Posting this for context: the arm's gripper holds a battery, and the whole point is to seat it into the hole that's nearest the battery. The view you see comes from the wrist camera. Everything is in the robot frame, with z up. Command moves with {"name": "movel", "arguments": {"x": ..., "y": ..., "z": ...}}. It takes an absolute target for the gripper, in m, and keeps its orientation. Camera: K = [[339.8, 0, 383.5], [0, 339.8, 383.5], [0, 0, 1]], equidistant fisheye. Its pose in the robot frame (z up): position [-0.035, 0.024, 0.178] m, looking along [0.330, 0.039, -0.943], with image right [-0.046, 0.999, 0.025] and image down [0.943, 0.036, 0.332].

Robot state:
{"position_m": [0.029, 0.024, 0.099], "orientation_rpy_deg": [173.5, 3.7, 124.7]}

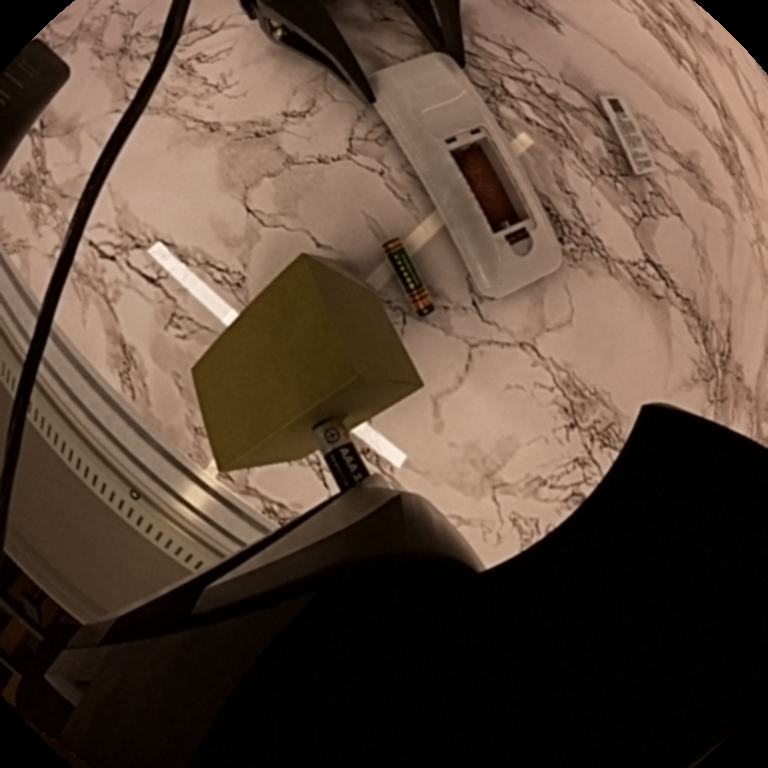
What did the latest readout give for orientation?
[173.5, 3.7, 124.7]
